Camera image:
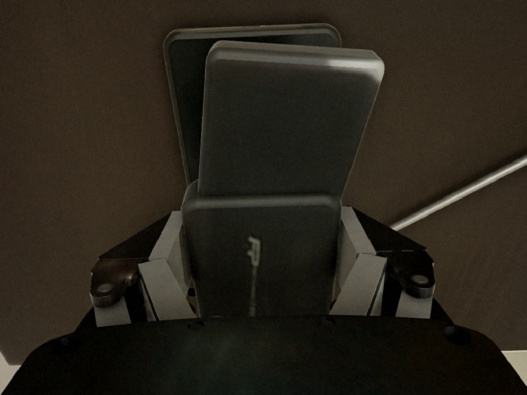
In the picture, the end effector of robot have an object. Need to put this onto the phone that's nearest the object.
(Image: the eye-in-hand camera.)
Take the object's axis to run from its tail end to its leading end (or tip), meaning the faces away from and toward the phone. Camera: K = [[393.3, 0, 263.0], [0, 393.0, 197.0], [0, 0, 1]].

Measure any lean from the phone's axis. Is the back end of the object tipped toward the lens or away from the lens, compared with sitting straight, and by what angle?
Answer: Toward the lens, 3°
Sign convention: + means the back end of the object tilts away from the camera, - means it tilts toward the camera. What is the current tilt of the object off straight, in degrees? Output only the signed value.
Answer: -3
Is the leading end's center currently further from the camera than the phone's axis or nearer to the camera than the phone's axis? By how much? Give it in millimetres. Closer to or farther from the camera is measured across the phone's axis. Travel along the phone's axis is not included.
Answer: 13 mm nearer
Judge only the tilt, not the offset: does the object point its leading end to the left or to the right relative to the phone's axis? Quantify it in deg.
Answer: 1° right
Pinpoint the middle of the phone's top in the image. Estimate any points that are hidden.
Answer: (258, 188)
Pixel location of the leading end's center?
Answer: (266, 212)
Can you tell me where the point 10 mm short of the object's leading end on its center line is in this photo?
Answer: (267, 227)
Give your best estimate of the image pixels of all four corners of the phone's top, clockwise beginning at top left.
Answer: (159, 33), (343, 26), (322, 286), (205, 291)
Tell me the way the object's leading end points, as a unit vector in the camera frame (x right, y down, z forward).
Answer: [-0.01, -0.54, 0.84]
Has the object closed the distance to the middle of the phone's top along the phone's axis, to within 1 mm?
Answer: No
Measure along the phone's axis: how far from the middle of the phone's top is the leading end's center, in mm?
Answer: 36 mm
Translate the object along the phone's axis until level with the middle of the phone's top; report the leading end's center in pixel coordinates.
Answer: (264, 166)
